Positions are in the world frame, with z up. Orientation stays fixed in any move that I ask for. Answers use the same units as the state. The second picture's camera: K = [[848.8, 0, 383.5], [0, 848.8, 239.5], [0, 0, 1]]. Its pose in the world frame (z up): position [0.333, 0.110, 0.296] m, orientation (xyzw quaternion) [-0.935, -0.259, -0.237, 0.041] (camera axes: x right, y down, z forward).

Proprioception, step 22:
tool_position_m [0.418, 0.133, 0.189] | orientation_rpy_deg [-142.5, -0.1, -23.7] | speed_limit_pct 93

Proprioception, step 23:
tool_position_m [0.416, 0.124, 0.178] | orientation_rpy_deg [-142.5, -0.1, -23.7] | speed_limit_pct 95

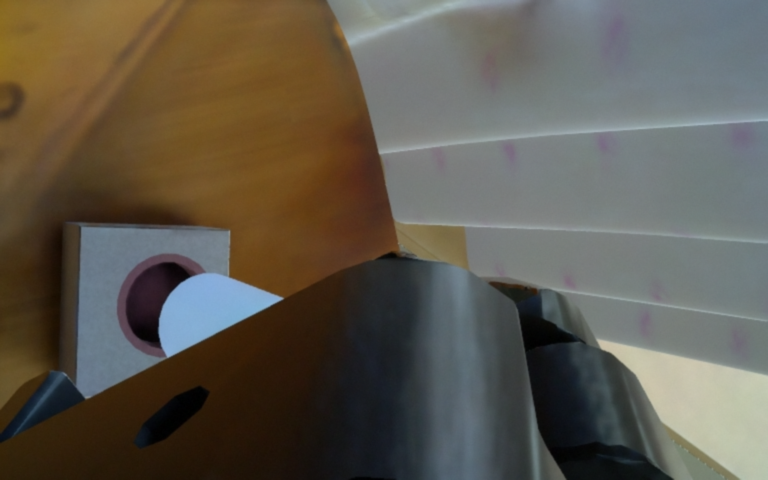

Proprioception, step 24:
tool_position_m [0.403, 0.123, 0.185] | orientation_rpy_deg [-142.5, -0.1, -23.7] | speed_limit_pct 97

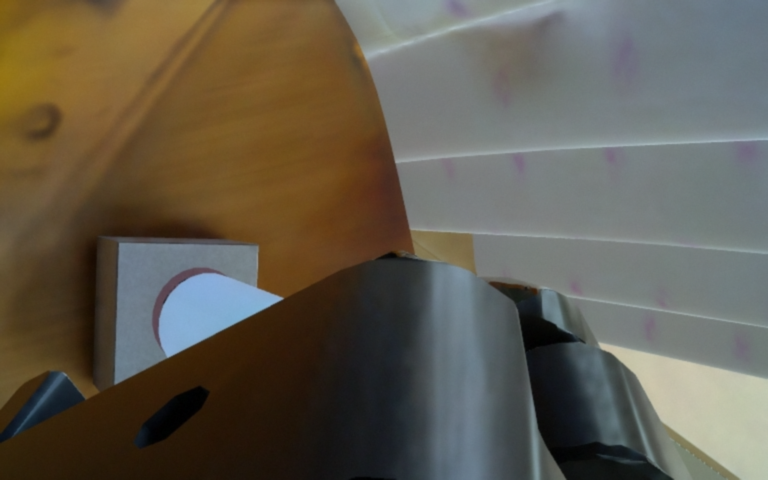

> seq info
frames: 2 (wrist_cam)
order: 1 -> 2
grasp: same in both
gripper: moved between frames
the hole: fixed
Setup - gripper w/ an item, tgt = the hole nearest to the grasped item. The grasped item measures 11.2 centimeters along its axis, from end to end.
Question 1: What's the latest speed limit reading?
97%
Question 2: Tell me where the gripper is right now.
[0.403, 0.123, 0.185]
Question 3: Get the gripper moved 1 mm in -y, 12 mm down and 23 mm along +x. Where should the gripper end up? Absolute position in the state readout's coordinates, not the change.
[0.426, 0.122, 0.173]
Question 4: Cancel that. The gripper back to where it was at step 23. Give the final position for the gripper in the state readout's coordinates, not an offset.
[0.416, 0.124, 0.178]
